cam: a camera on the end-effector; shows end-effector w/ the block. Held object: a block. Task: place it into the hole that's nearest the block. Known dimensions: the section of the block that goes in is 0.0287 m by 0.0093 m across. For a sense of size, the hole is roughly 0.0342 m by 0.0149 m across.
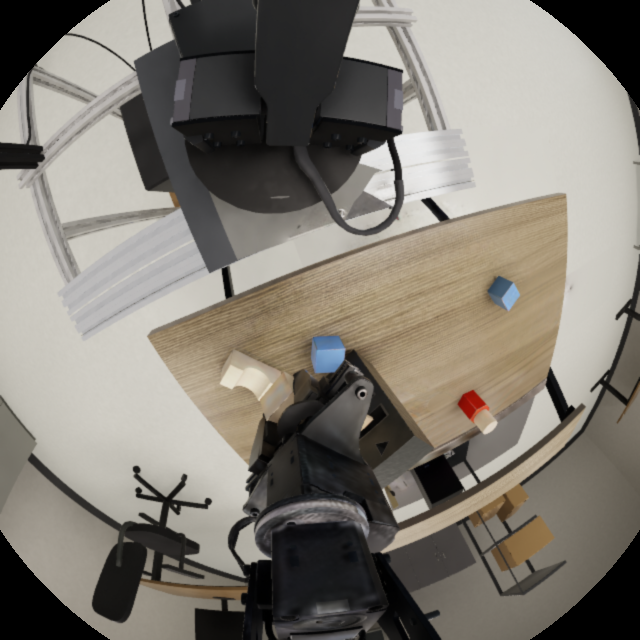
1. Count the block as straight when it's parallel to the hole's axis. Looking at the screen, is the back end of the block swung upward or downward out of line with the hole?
downward
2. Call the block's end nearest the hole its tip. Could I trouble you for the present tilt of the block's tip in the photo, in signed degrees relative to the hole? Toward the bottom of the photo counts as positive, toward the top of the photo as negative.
-7°
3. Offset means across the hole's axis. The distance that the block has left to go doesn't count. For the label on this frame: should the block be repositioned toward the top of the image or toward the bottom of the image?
Top
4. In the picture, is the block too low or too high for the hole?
It's too low in the picture.
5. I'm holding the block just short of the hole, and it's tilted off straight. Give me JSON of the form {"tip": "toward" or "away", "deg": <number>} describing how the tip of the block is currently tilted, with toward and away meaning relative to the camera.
{"tip": "away", "deg": 5}
